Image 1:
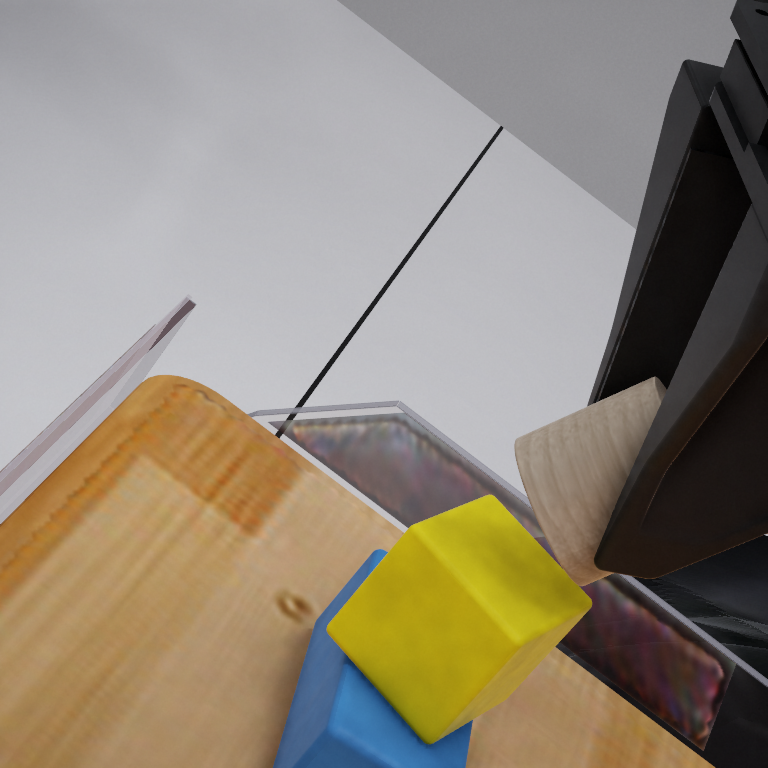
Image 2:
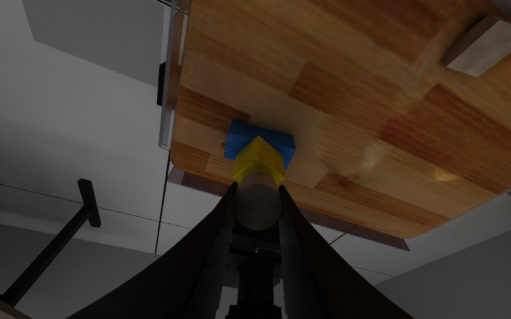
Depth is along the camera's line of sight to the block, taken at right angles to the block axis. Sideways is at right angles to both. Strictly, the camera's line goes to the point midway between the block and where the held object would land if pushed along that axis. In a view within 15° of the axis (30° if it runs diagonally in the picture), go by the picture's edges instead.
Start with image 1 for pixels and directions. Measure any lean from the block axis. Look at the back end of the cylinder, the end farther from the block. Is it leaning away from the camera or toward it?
Away
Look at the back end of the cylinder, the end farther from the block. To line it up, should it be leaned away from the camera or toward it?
Toward it
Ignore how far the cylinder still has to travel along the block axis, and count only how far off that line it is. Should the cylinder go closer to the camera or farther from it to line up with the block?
Closer
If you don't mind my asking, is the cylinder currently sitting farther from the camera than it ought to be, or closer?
farther
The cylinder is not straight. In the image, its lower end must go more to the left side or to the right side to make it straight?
right
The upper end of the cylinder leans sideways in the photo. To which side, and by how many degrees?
Right, 25°
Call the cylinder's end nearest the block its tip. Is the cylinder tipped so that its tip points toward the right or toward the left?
Its tip points toward the left.
